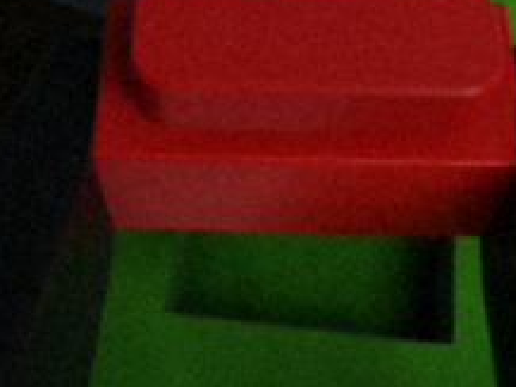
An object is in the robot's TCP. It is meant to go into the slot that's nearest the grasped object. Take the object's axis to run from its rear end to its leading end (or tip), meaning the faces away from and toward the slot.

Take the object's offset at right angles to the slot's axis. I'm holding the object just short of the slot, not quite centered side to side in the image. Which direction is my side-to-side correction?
Rightward.
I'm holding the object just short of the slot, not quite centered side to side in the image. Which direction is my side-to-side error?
Leftward.
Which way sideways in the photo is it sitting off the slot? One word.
left
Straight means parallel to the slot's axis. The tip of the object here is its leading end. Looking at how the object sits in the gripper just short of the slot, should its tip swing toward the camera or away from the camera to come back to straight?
Its tip should swing 3° away from the camera.
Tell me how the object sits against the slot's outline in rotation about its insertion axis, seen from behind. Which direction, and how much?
Counterclockwise, 5 degrees
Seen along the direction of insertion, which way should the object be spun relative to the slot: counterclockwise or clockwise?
It should be spun clockwise.
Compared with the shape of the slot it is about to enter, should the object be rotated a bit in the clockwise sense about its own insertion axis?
Yes
